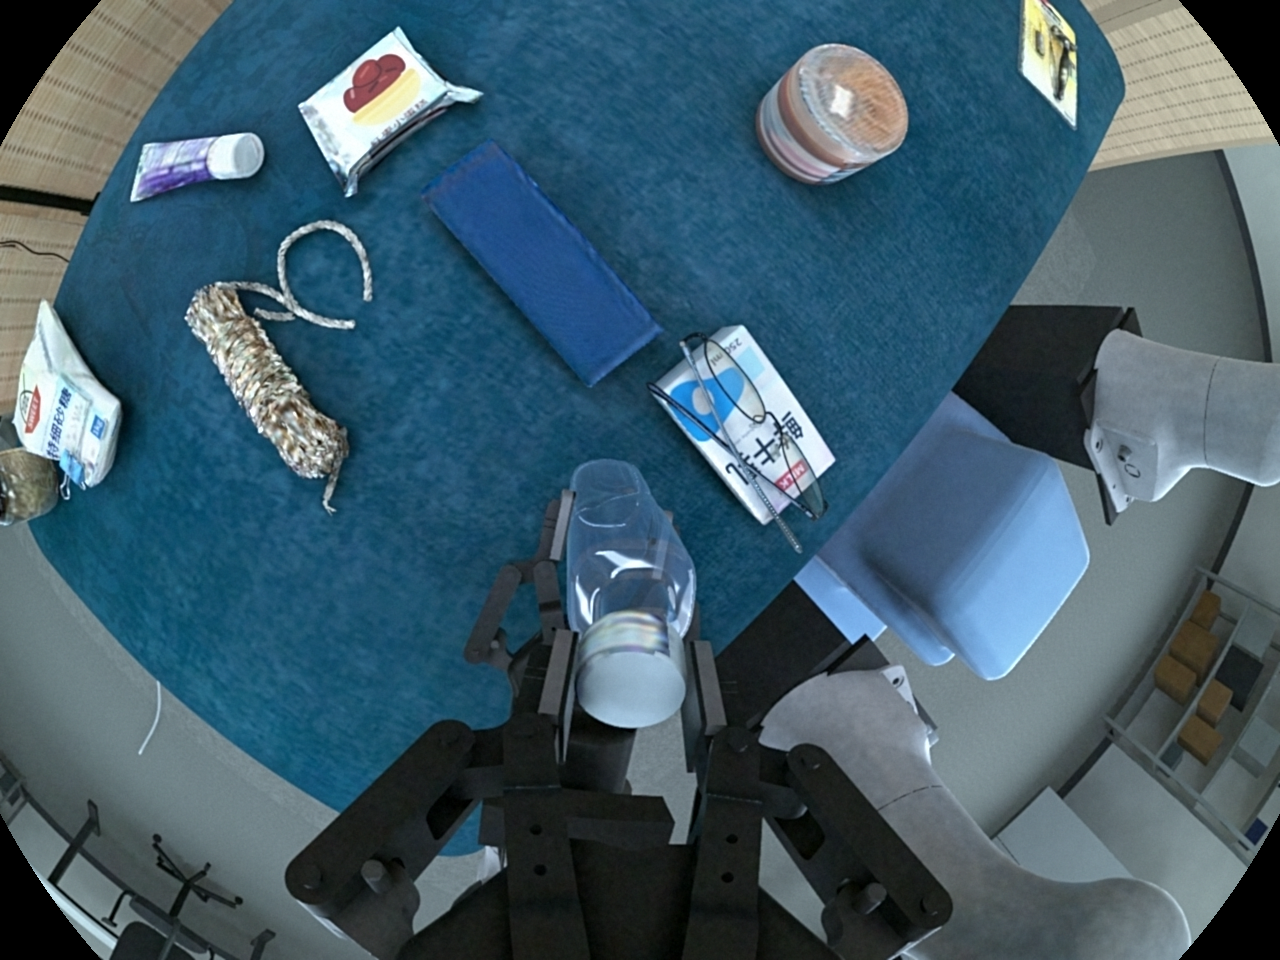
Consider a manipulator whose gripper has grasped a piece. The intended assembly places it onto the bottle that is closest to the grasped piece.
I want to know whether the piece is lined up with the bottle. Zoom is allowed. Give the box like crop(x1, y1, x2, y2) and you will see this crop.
crop(550, 540, 740, 730)
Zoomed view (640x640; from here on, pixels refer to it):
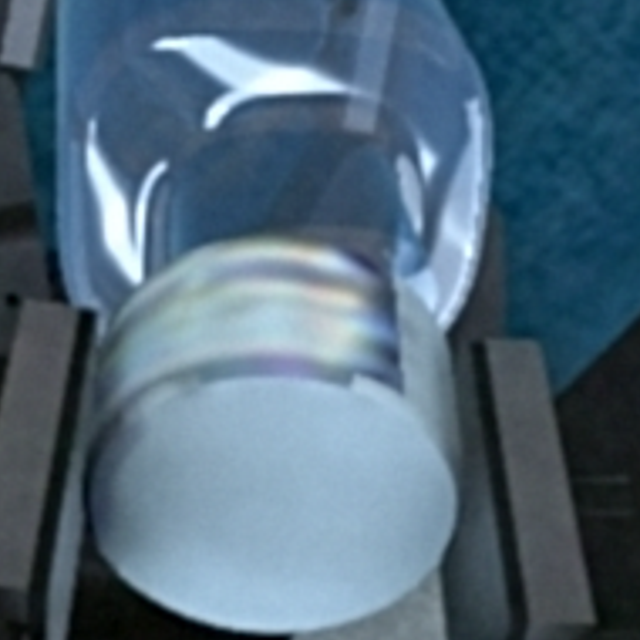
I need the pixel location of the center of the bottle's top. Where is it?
(310, 342)
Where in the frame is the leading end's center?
(274, 379)
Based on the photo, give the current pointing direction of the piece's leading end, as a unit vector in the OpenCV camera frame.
[-0.01, -0.37, 0.93]
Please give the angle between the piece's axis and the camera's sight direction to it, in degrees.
42°
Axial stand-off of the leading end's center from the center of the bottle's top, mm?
5.6 mm
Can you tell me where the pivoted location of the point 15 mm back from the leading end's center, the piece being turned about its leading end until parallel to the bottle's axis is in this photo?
(294, 474)
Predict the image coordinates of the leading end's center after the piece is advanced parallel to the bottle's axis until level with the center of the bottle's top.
(268, 347)
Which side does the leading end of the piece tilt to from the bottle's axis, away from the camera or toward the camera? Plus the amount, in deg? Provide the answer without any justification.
Toward, 5°
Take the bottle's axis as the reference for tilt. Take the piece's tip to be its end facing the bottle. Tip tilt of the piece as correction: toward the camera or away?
As correction, the tip should be tilted 5° away from the camera.
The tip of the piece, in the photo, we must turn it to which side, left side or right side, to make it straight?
left
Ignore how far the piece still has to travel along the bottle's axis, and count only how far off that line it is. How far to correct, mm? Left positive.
-4.2 mm
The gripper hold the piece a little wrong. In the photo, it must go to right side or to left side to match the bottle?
Right side
